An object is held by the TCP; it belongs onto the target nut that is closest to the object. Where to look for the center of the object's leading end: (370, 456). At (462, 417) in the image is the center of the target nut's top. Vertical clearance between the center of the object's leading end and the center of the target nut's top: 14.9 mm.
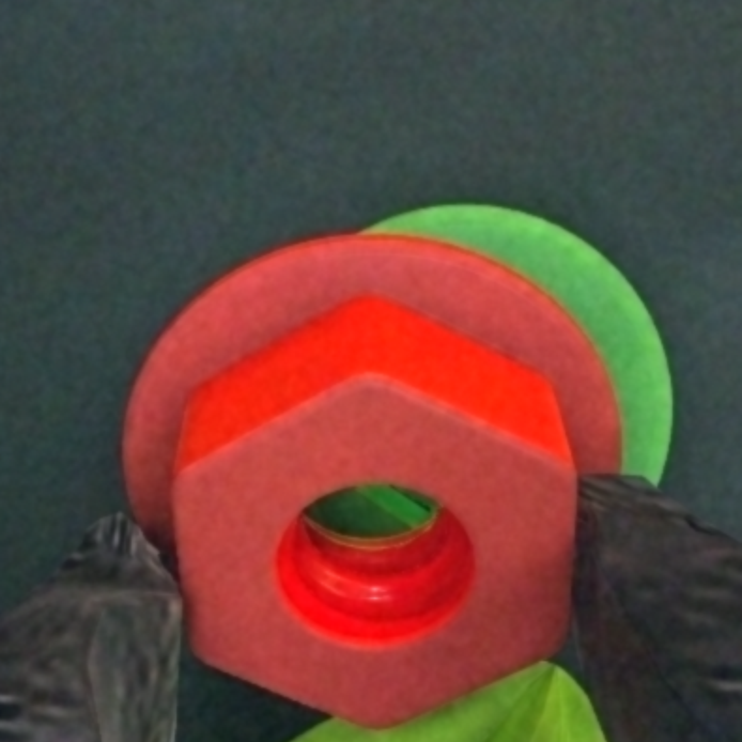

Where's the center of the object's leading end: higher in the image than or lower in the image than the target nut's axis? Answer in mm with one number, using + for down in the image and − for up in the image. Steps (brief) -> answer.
Leading end at (370, 456), target nut at (462, 417)
Gap along the axis ≈ 14.9 mm
Pushed straight on, it lands at (367, 422)
Its miss has a component of 5.9 px down in the image
Scale that way ≈ 12.02 px/mm
Offset = 5.9 / 12.02 = 0.5 mm
So: 0.5
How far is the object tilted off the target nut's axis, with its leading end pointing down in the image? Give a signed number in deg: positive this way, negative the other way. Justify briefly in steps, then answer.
Leading end at (370, 456)
10 mm back along its center line: (373, 539)
If it were straight, that would be at (372, 486)
The difference has a component of 55.9 px down in the image
At about 15.47 px/mm, that's 55.9 / 15.47 = 3.6 mm
Its back end leans asin(3.6 / 10) = 21° that way, so its leading end points up in the image
So: -21
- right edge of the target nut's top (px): (677, 418)
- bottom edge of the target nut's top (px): (459, 622)
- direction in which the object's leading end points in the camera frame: [0.03, -0.48, 0.88]
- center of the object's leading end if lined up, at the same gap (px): (481, 450)
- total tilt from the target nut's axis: 21°
